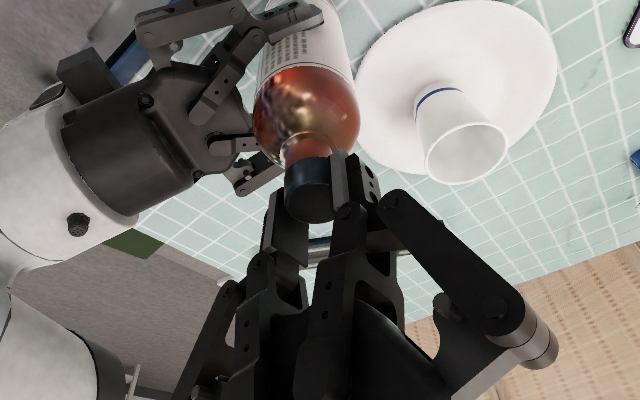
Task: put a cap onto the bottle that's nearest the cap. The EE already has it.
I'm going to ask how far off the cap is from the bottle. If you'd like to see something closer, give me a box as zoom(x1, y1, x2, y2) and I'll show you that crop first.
zoom(250, 130, 370, 250)
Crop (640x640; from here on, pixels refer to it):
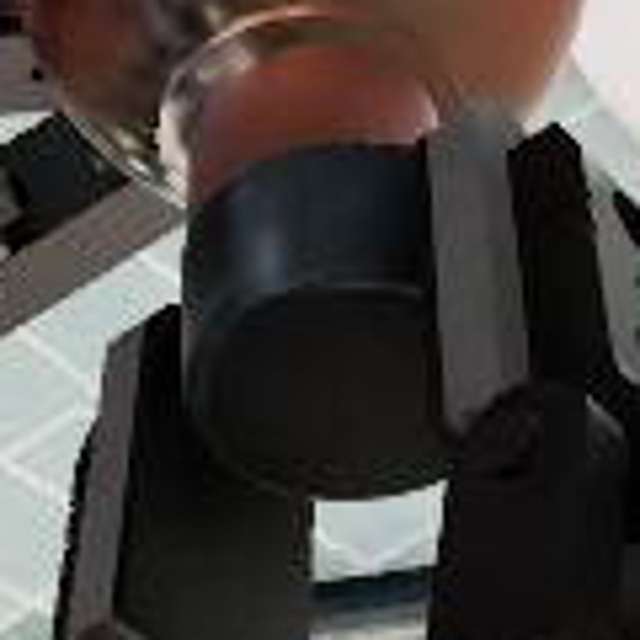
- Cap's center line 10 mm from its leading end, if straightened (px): (354, 345)
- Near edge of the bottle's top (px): (312, 141)
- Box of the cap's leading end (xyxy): [180, 138, 516, 378]
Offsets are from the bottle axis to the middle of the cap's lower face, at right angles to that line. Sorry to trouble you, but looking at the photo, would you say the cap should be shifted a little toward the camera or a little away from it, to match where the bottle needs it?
away
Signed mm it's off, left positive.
-2.5 mm
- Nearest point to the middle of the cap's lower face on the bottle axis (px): (322, 290)
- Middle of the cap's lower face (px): (348, 266)
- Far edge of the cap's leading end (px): (355, 378)
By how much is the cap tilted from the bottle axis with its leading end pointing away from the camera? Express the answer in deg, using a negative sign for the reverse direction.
0
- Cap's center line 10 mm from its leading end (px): (355, 345)
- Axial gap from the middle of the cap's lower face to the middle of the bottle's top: 6.5 mm
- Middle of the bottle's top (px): (319, 242)
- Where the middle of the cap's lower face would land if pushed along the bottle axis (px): (345, 217)
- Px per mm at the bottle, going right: 10.6
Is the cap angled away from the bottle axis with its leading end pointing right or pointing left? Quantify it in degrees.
0°
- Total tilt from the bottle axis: 0°
